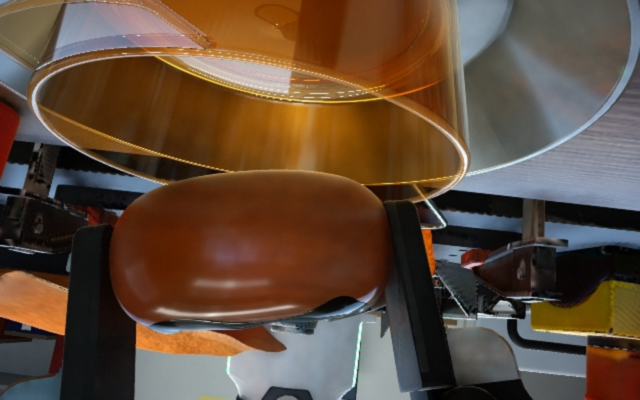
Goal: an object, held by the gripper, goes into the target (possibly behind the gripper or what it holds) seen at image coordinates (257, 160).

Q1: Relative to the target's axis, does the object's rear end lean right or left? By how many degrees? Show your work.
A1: Leading end at (258, 192)
20 mm back along its center line: (262, 281)
If it were straight, that would be at (245, 281)
The difference has a component of 16.5 px right
At about 4.64 px/mm, that's 16.5 / 4.64 = 3.6 mm
Its rear end leans asin(3.6 / 20) = 10° that way, so its leading end points left
Final answer: right, 10 degrees
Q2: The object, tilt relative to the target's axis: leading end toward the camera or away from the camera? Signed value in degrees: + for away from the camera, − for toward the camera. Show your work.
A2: If it were straight, the object would be seen about 76° from end-on
It's seen about 77° from end-on
Its rear end leans 77 - 76 = 1° away from the camera, so its leading end points toward the camera
Final answer: -1
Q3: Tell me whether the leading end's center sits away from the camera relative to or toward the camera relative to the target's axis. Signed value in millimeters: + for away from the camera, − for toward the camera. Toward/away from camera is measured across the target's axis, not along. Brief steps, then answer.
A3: Leading end at (258, 192), target at (257, 160)
Gap along the axis ≈ 4.5 mm
Pushed straight in, it lands at (261, 173)
Its miss has a component of 11.9 px away from the camera
Scale that way ≈ 1.3 px/mm
Offset = 11.9 / 1.3 = 9.2 mm
Final answer: 9.2
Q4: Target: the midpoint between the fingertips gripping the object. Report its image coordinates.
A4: (253, 210)
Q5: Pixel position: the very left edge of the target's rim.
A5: (51, 128)
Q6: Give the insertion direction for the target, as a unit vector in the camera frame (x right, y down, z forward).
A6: [0.11, -0.97, 0.24]
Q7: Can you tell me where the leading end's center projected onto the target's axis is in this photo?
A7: (254, 181)
